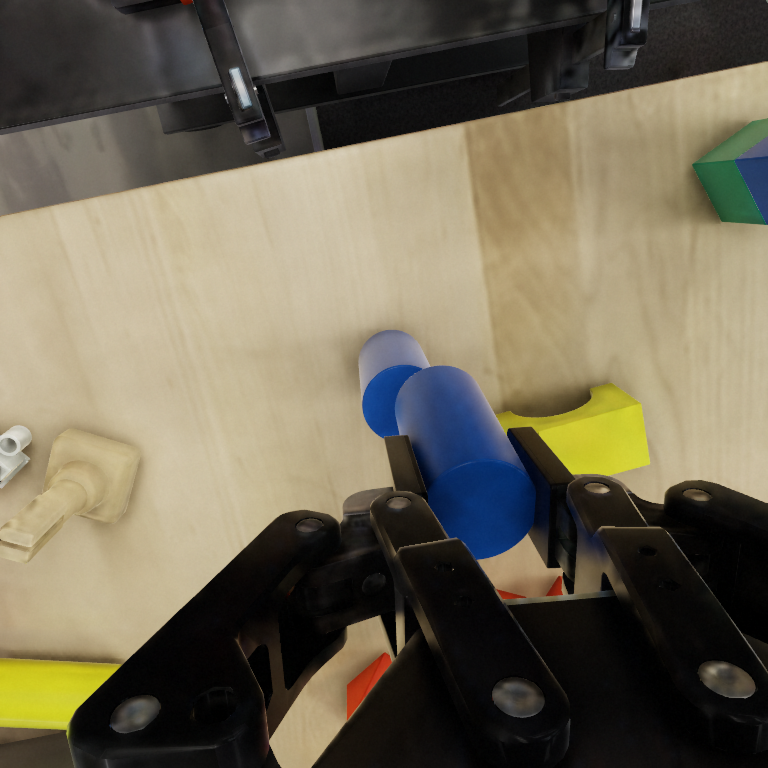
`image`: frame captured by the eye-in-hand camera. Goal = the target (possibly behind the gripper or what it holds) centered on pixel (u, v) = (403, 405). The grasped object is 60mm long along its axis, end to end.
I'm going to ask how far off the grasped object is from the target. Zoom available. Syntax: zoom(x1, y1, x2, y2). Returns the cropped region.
zoom(310, 310, 560, 560)
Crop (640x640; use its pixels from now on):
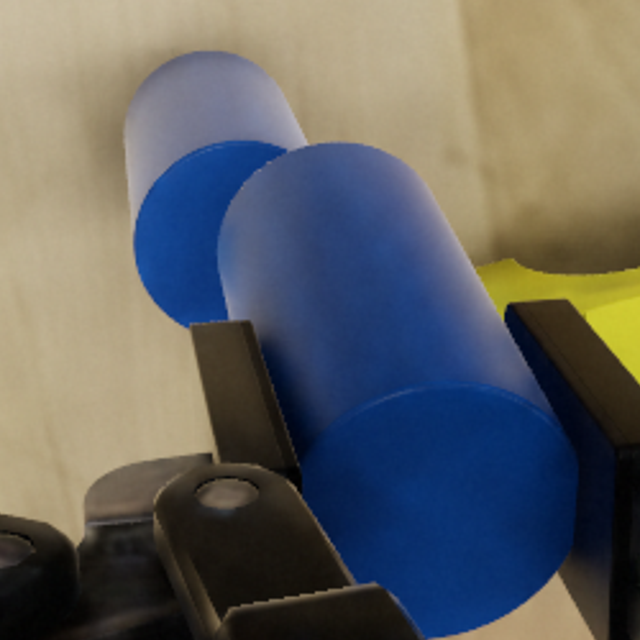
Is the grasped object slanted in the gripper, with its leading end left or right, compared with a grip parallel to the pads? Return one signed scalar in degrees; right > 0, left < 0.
0.1
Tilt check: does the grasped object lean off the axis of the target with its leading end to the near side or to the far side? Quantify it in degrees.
near side, 6.6°
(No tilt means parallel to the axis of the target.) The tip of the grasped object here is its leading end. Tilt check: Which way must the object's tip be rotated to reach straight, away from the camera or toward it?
The tip must be rotated 6.6° away from the camera.
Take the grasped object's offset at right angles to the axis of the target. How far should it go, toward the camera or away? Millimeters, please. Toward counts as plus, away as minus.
-1 mm
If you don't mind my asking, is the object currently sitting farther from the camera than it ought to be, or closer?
closer
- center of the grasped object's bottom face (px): [329, 245]
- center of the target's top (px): [239, 243]
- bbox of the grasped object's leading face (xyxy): [217, 140, 442, 344]
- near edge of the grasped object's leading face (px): [295, 147]
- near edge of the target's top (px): [203, 147]
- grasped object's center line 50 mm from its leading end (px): [412, 462]
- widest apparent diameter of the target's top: 213 px
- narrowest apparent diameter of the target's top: 197 px
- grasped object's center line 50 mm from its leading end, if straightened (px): [404, 411]
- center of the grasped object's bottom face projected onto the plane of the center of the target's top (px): [314, 210]
